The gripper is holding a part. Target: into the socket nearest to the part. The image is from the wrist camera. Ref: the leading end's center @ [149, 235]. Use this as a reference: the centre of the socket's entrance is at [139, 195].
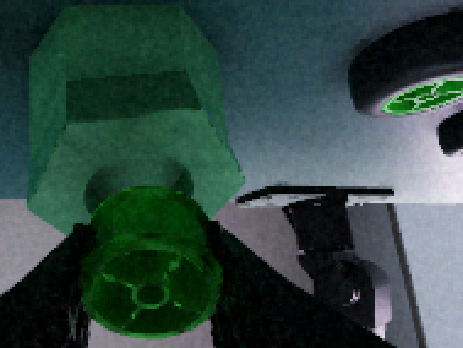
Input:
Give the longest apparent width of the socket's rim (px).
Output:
111 px
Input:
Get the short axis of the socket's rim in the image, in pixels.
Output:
74 px
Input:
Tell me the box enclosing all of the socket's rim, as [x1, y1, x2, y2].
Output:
[83, 153, 193, 229]
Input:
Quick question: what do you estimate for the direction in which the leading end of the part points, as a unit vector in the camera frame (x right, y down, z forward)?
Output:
[0.00, -0.51, 0.86]
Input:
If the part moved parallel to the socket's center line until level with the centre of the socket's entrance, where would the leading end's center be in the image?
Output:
[140, 184]
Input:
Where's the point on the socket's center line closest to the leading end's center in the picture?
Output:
[148, 246]
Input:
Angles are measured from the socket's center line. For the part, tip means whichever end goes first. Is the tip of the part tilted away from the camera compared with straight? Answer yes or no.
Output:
yes
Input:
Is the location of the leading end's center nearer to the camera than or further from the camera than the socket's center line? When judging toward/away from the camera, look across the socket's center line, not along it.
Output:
Nearer
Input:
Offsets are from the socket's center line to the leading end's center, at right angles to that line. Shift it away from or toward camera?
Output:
Away
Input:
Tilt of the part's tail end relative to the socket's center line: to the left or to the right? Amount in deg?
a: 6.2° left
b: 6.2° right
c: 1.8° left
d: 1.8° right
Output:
a
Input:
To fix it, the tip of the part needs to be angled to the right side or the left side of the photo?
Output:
It needs to be angled to the left side.
